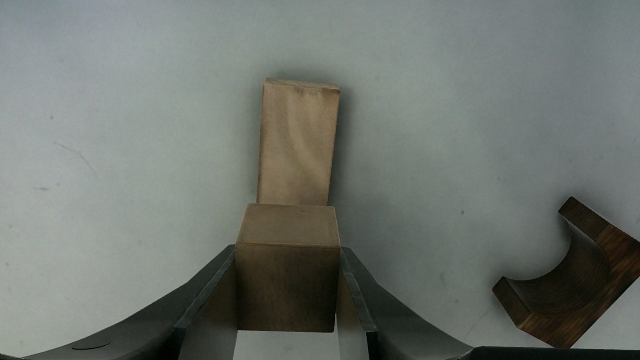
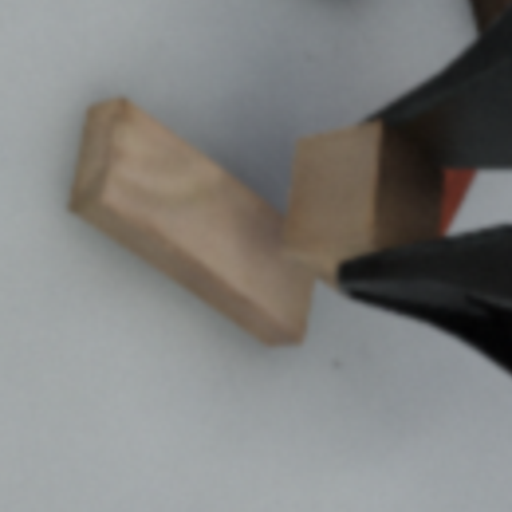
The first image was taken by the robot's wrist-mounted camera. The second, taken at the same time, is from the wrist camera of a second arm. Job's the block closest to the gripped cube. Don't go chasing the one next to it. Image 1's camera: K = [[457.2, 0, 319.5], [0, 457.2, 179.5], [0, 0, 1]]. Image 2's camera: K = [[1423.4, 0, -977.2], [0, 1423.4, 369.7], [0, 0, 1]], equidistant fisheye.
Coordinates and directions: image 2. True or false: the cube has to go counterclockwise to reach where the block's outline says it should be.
False.
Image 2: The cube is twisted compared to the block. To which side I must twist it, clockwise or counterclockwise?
Clockwise
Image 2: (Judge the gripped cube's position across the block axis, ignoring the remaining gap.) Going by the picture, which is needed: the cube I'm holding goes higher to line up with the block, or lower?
higher
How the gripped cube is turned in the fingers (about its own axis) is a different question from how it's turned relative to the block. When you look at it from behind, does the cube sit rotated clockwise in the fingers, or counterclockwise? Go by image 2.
clockwise
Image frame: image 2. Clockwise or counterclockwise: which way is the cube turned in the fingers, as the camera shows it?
clockwise
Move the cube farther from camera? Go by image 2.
No
